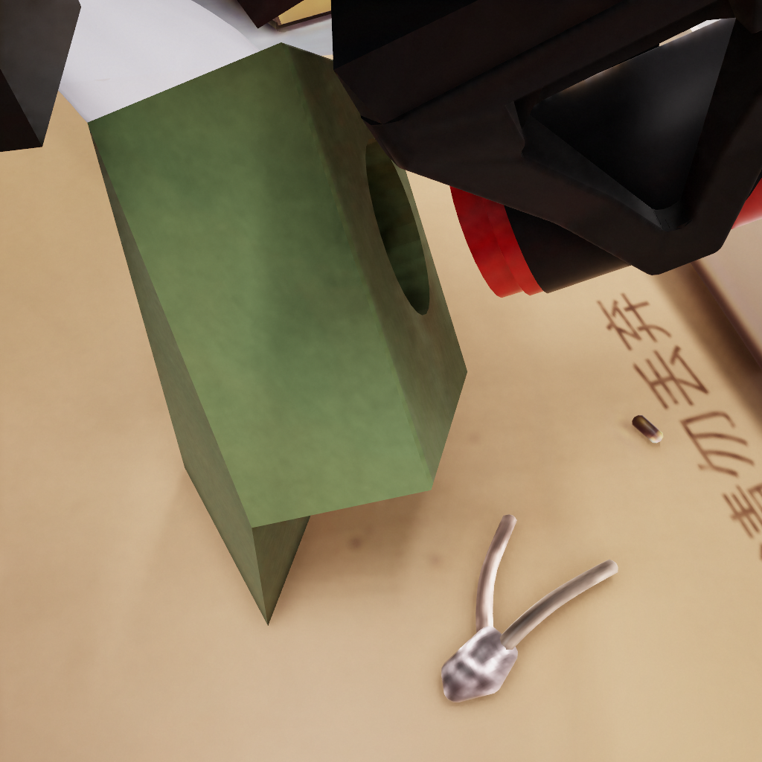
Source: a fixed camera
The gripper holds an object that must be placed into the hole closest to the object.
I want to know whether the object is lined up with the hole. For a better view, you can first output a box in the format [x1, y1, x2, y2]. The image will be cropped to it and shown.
[312, 80, 762, 530]
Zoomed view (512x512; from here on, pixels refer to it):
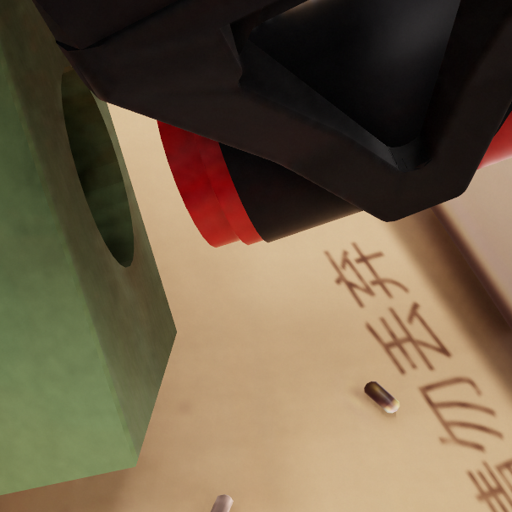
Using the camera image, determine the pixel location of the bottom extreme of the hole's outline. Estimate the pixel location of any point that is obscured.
(129, 266)
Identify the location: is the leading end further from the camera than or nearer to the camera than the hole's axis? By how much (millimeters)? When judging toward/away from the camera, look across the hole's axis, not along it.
Further, 4.6 mm
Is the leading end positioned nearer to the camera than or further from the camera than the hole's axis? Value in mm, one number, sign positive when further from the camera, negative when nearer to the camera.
4.6
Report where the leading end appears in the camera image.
(189, 164)
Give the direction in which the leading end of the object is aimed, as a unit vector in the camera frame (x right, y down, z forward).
[-0.88, 0.28, 0.38]
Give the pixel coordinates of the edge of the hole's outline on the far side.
(118, 163)
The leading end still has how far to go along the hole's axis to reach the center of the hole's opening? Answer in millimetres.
16.6 mm
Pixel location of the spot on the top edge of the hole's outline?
(70, 65)
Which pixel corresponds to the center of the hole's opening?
(100, 168)
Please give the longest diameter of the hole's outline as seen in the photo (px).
209 px
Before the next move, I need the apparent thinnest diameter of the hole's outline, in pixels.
42 px
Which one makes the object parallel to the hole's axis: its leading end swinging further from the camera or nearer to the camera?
Nearer
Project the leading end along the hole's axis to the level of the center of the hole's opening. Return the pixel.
(111, 188)
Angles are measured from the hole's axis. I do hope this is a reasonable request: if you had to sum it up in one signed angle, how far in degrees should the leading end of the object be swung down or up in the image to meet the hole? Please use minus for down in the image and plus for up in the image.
+4°
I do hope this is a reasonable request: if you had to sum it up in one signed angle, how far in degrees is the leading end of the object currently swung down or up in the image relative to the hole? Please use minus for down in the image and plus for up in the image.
-4°
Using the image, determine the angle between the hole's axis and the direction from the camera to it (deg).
78°
